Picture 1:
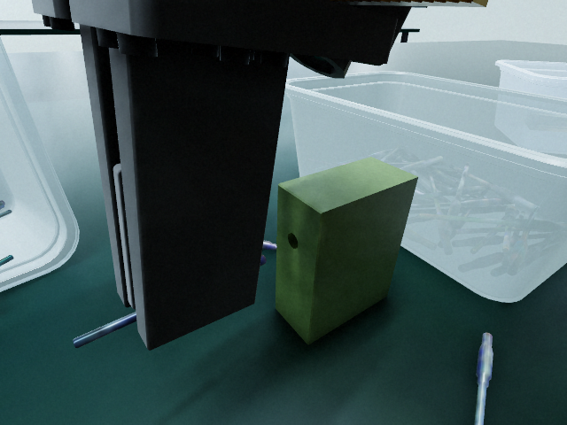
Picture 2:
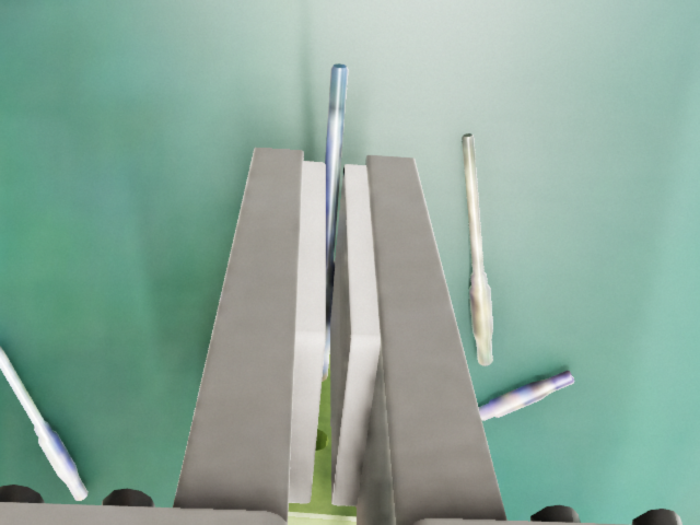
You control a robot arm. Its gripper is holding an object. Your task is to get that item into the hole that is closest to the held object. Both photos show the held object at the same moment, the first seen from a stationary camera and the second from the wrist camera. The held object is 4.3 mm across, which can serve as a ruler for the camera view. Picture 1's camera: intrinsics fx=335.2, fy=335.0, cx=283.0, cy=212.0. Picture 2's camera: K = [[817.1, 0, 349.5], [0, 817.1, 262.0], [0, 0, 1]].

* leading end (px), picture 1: [264, 258]
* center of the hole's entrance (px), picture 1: [292, 240]
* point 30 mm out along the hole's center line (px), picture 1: [204, 276]
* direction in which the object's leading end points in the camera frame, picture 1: [0.77, -0.28, 0.57]
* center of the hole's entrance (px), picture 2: [312, 439]
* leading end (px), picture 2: [317, 377]
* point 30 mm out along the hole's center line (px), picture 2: [337, 284]
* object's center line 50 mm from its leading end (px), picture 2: [339, 74]
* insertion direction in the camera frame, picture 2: [-0.15, 0.86, 0.49]
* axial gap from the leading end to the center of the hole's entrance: 11.2 mm
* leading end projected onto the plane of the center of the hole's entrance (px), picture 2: [309, 431]
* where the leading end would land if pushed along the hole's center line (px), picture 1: [293, 246]
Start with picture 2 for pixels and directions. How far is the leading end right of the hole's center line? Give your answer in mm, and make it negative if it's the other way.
-0.8
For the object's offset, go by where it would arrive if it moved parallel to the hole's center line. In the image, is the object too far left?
Yes
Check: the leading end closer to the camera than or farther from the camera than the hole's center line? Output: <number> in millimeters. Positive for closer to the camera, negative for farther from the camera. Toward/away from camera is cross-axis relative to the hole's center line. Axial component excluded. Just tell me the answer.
-1.8
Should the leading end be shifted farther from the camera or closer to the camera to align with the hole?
closer
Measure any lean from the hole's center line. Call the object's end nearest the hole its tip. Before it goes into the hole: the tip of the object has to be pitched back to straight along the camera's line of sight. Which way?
Toward the lens
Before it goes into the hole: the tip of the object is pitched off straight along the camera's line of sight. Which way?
Away from the lens
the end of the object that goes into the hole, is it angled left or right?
right
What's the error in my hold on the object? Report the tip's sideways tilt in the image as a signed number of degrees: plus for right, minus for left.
4°
